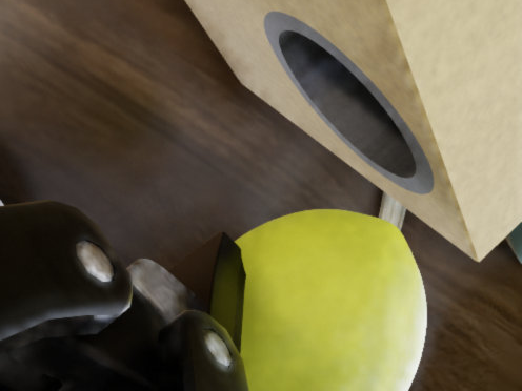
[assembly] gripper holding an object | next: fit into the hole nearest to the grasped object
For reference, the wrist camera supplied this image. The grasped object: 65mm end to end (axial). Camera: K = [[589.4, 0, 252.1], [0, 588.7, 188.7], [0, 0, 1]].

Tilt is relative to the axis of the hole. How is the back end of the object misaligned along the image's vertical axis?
Tilted down
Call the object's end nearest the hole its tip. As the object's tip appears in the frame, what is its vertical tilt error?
Tip tilted up
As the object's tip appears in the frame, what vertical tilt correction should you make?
Tip tilted down
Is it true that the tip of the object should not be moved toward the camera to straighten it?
No
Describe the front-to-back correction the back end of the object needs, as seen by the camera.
Leaning away from the camera
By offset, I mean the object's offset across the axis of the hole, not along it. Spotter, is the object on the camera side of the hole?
Yes
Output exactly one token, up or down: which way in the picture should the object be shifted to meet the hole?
up
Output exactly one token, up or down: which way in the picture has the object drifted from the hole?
down
